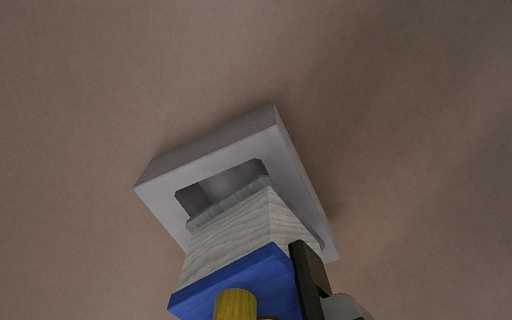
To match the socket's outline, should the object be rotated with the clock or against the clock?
with
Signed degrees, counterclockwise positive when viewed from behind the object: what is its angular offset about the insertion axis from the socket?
+10.6
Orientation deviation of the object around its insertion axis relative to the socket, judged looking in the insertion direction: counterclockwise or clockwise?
counterclockwise
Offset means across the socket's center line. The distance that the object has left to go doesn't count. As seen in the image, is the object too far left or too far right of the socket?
Too far right
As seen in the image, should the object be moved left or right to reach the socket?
Left
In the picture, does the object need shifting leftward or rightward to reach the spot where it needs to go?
It needs shifting leftward.
